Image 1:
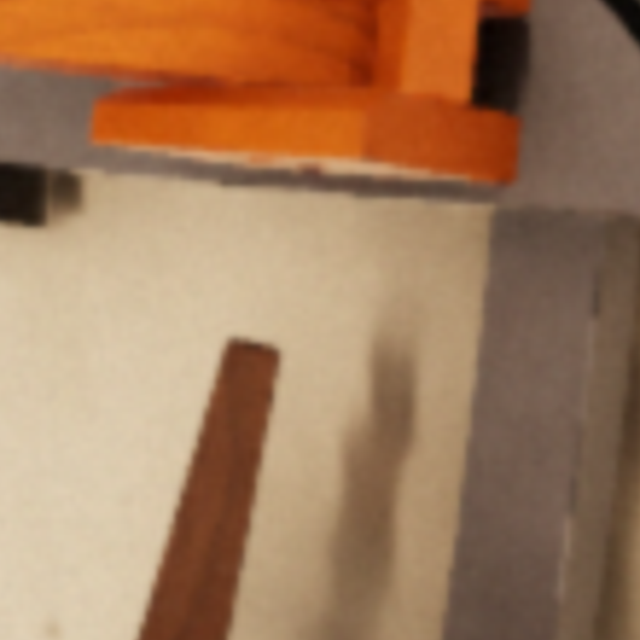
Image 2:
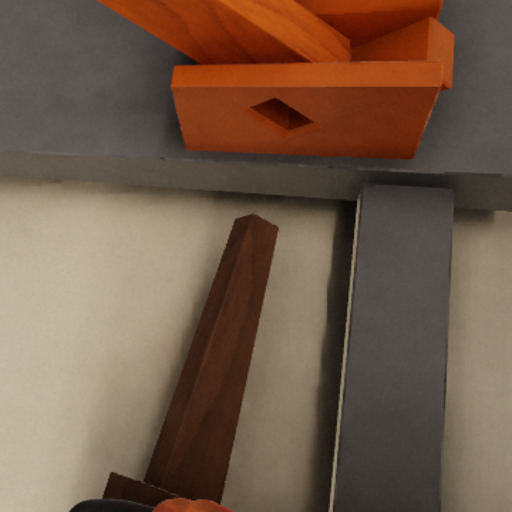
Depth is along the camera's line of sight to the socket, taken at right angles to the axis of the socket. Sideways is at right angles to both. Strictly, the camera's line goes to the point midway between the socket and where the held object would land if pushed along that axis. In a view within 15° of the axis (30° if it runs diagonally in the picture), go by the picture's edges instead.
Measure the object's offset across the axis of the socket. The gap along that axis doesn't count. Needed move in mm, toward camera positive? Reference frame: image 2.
1.6 mm
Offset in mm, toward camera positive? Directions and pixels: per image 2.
-1.6 mm
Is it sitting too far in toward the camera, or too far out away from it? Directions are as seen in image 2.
Too far out away from it
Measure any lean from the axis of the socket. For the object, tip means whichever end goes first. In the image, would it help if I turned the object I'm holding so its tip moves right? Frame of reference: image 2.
No
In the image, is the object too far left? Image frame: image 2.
Yes
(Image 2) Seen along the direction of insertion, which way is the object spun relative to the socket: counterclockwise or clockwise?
It's spun counterclockwise.
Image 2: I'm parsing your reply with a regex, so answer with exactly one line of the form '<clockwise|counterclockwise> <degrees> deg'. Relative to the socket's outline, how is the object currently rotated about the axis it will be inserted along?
counterclockwise 9 deg
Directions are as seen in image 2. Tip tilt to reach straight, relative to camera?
4° toward the camera.
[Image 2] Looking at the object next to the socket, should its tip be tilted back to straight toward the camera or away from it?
Its tip should be tilted back toward the camera.
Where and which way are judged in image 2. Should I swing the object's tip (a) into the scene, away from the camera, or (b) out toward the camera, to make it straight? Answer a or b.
b
